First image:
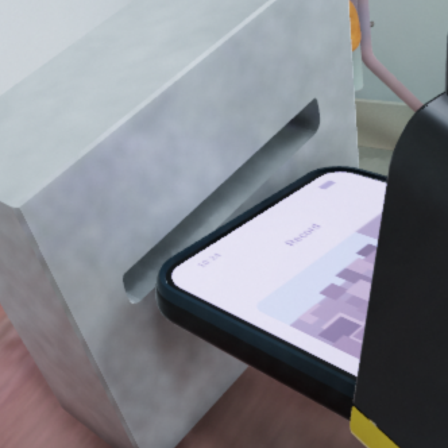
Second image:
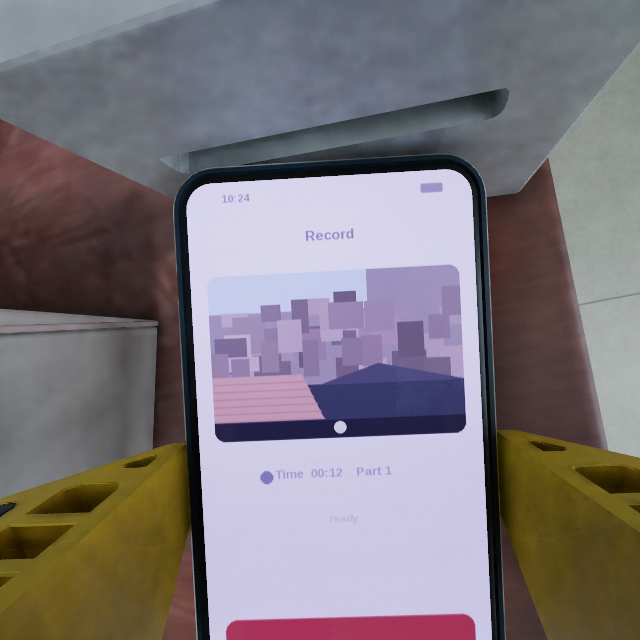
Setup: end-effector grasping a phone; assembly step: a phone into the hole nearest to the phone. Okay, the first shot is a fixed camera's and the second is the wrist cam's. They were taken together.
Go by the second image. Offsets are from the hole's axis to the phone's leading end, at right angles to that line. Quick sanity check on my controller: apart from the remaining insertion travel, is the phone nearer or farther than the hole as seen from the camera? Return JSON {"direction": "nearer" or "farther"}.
{"direction": "farther"}
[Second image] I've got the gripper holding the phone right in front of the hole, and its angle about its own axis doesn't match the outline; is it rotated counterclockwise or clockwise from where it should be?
It's rotated 14° clockwise from where it should be.
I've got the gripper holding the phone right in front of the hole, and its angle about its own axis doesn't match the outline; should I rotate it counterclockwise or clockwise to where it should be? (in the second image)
Rotate it 14° counterclockwise.
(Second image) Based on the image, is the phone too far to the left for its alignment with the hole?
No
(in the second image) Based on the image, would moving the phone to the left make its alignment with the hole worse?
No
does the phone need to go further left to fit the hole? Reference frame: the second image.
yes
